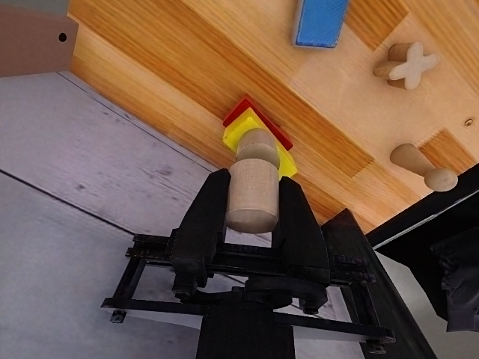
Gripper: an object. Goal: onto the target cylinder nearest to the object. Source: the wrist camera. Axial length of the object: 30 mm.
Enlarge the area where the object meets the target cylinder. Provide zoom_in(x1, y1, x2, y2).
zoom_in(180, 110, 310, 240)
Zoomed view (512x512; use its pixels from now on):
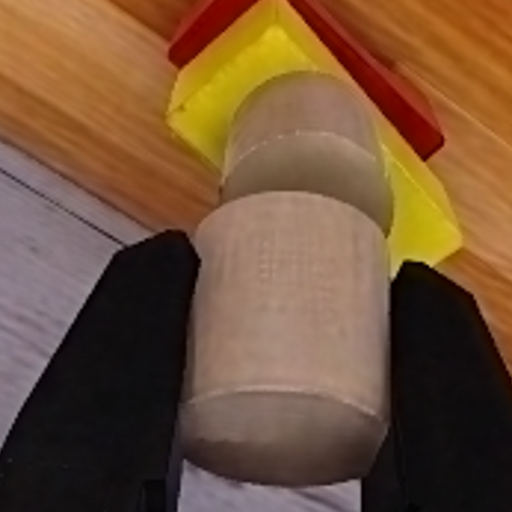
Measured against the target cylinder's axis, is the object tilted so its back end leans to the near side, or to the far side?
far side
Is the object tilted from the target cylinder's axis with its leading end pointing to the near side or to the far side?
near side
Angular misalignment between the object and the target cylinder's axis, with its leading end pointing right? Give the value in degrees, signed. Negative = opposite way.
3
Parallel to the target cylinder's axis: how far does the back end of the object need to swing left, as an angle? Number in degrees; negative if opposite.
-3
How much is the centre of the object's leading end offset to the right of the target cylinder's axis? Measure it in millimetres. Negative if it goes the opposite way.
-2.7
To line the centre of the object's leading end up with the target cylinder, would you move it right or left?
right
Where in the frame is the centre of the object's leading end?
(289, 255)
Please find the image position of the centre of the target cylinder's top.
(306, 213)
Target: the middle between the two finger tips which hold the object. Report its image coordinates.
(285, 303)
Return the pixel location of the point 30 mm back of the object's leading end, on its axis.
(279, 444)
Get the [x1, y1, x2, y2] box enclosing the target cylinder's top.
[218, 131, 394, 287]
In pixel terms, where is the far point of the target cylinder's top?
(307, 288)
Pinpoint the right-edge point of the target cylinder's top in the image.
(396, 210)
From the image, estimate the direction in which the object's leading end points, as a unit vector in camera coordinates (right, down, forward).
[0.08, -0.80, 0.59]
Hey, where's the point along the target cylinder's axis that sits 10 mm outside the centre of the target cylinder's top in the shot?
(307, 245)
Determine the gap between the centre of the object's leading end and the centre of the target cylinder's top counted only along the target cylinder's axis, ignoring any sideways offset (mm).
13.1 mm
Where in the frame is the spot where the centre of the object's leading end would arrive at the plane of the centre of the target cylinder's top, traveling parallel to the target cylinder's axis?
(288, 213)
